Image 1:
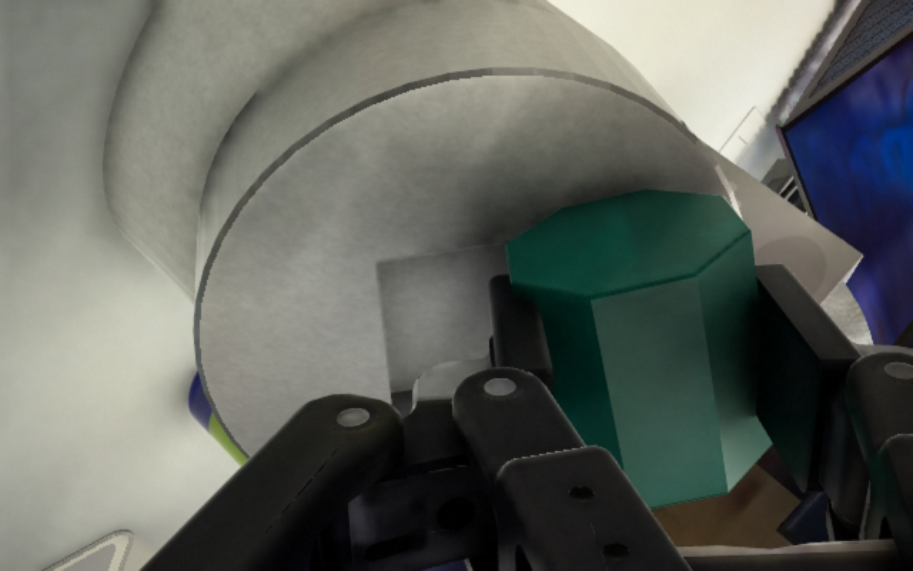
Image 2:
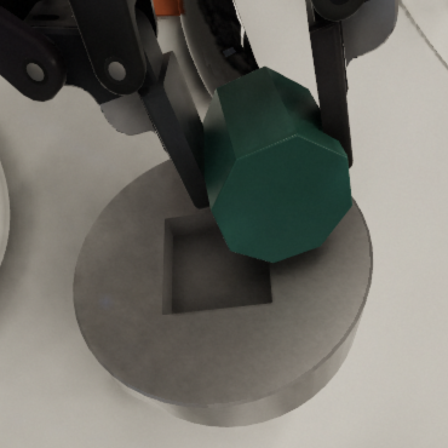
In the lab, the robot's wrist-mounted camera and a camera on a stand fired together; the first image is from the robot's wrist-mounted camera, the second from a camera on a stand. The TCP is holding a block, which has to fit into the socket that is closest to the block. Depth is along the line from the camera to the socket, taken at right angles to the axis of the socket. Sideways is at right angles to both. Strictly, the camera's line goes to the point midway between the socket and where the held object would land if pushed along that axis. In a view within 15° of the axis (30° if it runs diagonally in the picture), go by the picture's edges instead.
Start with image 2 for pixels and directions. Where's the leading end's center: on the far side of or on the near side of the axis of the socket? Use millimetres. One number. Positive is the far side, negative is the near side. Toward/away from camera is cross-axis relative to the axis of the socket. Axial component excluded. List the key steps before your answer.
Image 2: leading end at x=283, y=216, socket at x=214, y=257
Image 1: leading end at x=621, y=295, socket at x=482, y=334
Let g be the gap along the axis, d the offset away from image 2's camera, and s the offset to the right in image 2
s ≈ 26.6 mm
In image 2 it looks 5.4 mm out along the axis: 0.59 g + 0.8 d - 0.12 s = 5.4
In image 1 it looks 1.8 mm out along the axis: 0.64 g - 0.76 d + 0.09 s = 1.8
Solving: g = 6.3 mm, d = 6.1 mm
=> 6.1

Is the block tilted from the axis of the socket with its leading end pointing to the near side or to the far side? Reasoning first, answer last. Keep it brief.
If it were straight, the block would be seen about 39° from end-on
It's seen about 51° from end-on
Its back end leans 51 - 39 = 12° to the far side, so its leading end points to the near side
=> Near side

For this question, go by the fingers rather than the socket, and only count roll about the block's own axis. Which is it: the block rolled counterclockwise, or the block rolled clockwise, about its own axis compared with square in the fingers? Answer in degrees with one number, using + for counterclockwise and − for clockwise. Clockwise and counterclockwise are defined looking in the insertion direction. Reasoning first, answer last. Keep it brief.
Across its leading end, its midline runs from x=257, y=225 to x=309, y=206
Square in the fingers, that would run from x=257, y=222 to x=310, y=209
So it's rolled about 11° counterclockwise
=> 11

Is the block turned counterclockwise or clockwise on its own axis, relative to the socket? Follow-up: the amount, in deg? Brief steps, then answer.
Across its leading end, its midline runs from x=257, y=225 to x=309, y=206
Matched to the socket, that would run from x=257, y=222 to x=309, y=209
So it's rolled about 9° counterclockwise
=> Counterclockwise, 9 degrees

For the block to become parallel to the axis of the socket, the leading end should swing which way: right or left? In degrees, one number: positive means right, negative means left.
-8

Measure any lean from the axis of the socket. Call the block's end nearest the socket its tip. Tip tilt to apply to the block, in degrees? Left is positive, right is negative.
+8°
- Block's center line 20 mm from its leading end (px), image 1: x=640, y=345
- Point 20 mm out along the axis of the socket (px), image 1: x=506, y=400
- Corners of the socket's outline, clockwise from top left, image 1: x=374, y=260, x=580, y=230, x=575, y=397, x=394, y=427
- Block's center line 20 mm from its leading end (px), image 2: x=268, y=165
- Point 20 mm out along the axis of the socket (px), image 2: x=201, y=221
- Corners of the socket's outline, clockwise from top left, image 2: x=164, y=218, x=264, y=204, x=272, y=303, x=161, y=315
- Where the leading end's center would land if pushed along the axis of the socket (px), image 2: x=283, y=227
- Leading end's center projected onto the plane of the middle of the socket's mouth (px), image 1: x=610, y=276

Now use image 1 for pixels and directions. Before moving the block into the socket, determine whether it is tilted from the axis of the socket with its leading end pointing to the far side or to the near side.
Far side

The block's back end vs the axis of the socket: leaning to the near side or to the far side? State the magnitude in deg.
Near side, 13 degrees
